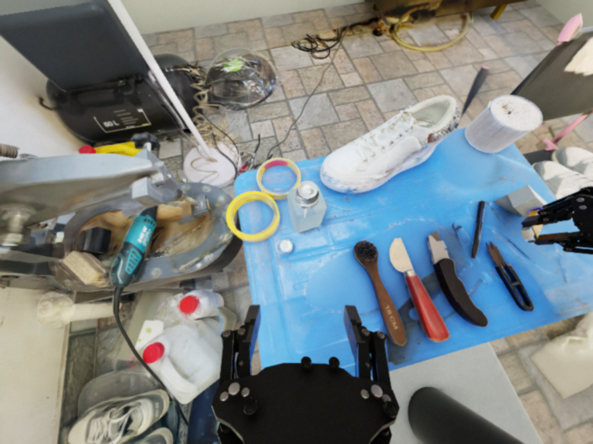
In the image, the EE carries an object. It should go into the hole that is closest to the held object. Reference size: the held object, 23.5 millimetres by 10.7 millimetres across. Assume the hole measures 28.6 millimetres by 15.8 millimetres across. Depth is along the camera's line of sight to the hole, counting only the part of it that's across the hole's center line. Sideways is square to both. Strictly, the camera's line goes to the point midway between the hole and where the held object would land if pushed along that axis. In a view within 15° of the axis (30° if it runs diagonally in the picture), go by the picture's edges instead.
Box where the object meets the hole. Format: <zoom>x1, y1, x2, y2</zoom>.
<zoom>480, 180, 580, 280</zoom>
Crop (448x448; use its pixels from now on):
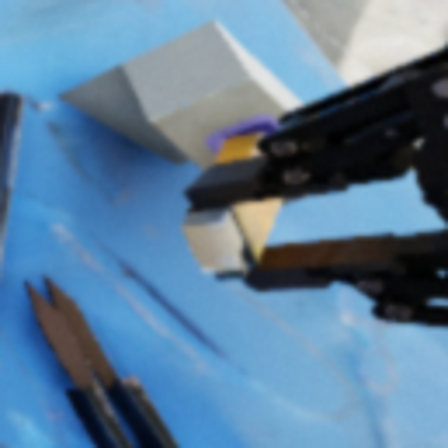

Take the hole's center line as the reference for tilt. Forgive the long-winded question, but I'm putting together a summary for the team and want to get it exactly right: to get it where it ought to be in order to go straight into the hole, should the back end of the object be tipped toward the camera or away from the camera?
Away

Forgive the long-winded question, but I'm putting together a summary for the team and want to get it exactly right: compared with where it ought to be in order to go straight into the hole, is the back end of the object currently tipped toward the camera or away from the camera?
Toward

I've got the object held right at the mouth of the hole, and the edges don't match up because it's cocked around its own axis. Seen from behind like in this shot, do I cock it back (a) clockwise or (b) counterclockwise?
b

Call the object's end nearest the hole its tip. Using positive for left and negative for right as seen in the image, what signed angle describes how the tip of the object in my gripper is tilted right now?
-14°

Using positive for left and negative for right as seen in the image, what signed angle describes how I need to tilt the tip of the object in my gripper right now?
14°

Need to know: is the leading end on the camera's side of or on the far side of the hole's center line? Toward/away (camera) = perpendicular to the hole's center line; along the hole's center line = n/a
camera's side

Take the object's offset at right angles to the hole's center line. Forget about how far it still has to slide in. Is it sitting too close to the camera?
Yes

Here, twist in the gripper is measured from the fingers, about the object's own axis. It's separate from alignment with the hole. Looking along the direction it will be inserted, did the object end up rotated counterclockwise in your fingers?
No

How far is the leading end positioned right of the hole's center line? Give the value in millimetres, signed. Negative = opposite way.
-3
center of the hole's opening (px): (266, 156)
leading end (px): (256, 161)
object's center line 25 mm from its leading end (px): (244, 187)
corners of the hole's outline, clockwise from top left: (212, 142), (267, 119), (321, 171), (264, 191)
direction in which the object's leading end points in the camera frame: [0.77, -0.40, 0.50]
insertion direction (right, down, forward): [0.47, -0.57, 0.67]
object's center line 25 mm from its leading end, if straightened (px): (279, 199)
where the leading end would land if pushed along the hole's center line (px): (250, 151)
